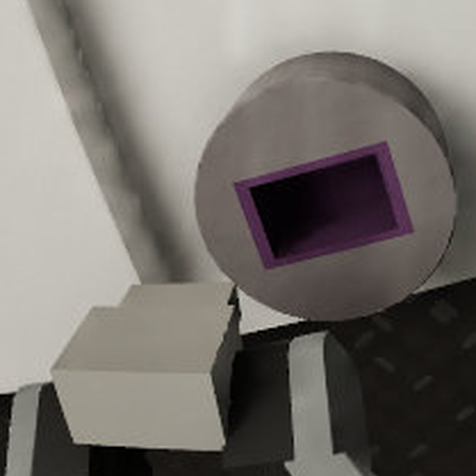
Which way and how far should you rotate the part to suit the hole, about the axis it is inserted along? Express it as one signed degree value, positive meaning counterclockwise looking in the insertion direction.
+11.8°

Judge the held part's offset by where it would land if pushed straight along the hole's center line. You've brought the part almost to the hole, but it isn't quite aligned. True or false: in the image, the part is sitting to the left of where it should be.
True

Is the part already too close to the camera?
No

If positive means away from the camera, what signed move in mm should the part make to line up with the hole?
-11.7 mm

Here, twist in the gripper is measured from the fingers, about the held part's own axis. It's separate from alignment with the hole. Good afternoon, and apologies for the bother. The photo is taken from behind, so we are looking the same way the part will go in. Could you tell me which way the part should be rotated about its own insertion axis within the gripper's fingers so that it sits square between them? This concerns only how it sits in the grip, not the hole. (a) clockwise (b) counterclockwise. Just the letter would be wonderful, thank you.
b
